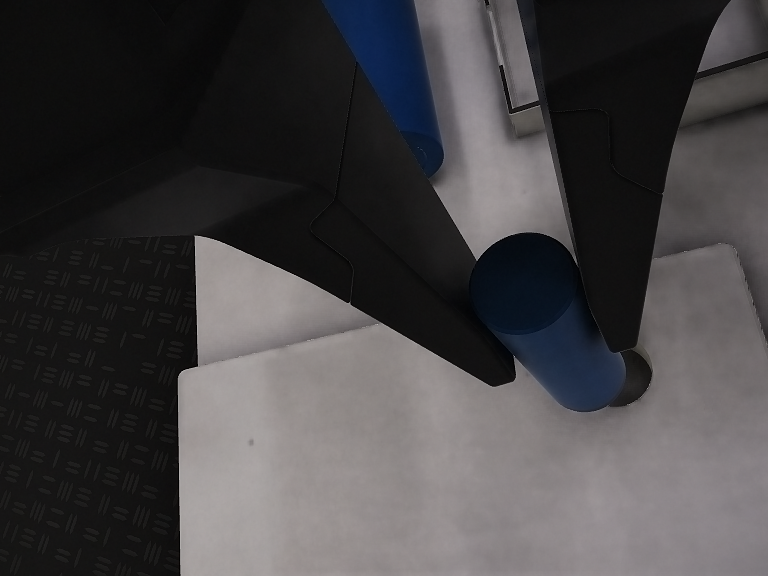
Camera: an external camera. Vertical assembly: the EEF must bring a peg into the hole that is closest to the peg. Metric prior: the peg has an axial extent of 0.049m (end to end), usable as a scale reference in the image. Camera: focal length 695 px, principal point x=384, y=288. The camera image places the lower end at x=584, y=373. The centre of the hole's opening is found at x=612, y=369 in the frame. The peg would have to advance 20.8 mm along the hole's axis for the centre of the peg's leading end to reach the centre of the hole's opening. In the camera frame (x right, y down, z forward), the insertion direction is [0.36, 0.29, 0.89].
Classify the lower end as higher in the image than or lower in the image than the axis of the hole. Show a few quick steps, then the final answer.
Lower end at x=584, y=373, hole at x=612, y=369
Gap along the axis ≈ 20.8 mm
Pushed straight in, it lands at x=594, y=390
Its miss has a component of 19.3 px down in the image
Scale that way ≈ 4.37 px/mm
Offset = 19.3 / 4.37 = 4.4 mm
Final answer: lower
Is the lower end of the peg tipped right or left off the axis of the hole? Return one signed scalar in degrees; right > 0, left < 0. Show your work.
Lower end at x=584, y=373
30 mm back along its center line: x=550, y=324
If it were straight, that would be at x=565, y=340
The difference has a component of 13.8 px left
At about 6.21 px/mm, that's 13.8 / 6.21 = 2.2 mm
Its top leans asin(2.2 / 30) = 4° that way, so its lower end points right
Final answer: 4
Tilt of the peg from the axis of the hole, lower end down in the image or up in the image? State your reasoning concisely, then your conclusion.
Lower end at x=584, y=373
30 mm back along its center line: x=550, y=324
If it were straight, that would be at x=565, y=340
The difference has a component of 17.3 px up in the image
At about 5.91 px/mm, that's 17.3 / 5.91 = 2.9 mm
Its top leans asin(2.9 / 30) = 6° that way, so its lower end points down in the image
Final answer: down
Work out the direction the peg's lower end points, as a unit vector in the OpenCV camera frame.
[0.43, 0.37, 0.82]
